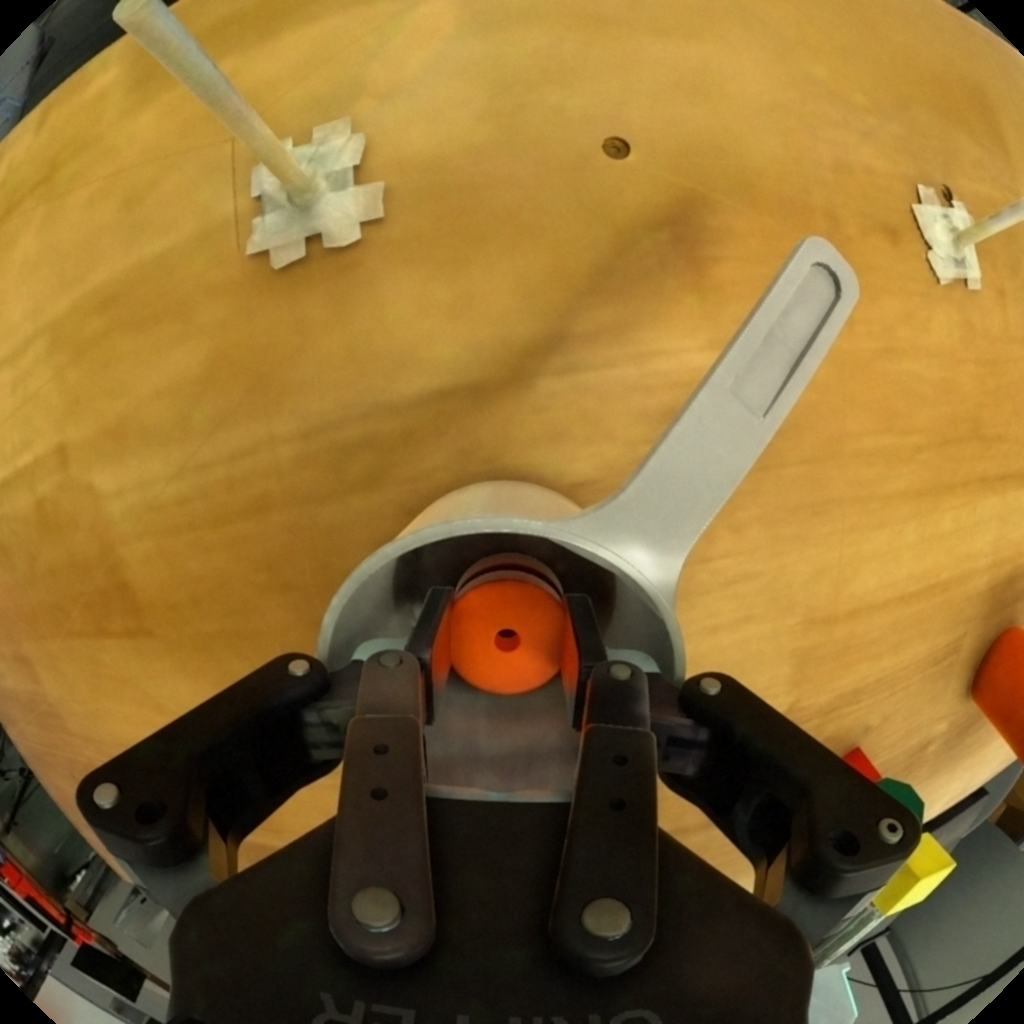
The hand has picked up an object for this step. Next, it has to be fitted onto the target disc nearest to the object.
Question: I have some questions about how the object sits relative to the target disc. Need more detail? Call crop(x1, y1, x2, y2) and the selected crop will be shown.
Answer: crop(370, 500, 590, 720)
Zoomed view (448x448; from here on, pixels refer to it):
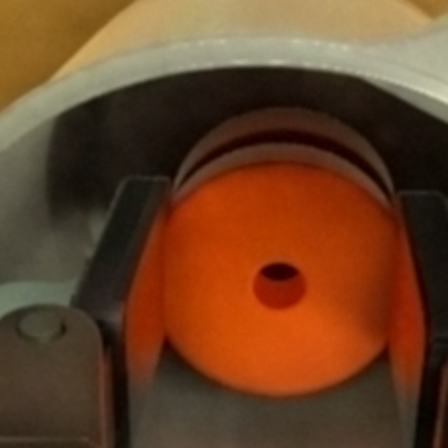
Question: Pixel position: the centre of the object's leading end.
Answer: (279, 258)
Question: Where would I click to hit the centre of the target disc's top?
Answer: (282, 240)
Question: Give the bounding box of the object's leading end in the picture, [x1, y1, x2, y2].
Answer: [156, 141, 402, 364]
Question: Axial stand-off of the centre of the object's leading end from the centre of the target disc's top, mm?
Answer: 5.7 mm
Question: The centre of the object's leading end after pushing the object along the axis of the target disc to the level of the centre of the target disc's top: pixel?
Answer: (279, 239)
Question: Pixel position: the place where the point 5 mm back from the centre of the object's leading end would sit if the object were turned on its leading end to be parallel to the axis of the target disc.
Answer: (279, 275)
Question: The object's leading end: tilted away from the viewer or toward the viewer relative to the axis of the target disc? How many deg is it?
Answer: 7.2° away
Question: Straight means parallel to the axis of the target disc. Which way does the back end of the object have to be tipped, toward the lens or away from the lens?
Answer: Away from the lens
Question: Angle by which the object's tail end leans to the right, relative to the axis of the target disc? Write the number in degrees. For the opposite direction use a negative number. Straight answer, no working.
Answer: -0.2
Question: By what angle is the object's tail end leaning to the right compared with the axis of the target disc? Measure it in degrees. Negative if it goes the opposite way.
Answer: -0.2
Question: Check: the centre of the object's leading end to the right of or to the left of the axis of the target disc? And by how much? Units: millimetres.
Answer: 0.4 mm left
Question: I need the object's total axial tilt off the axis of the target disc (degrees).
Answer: 7.2
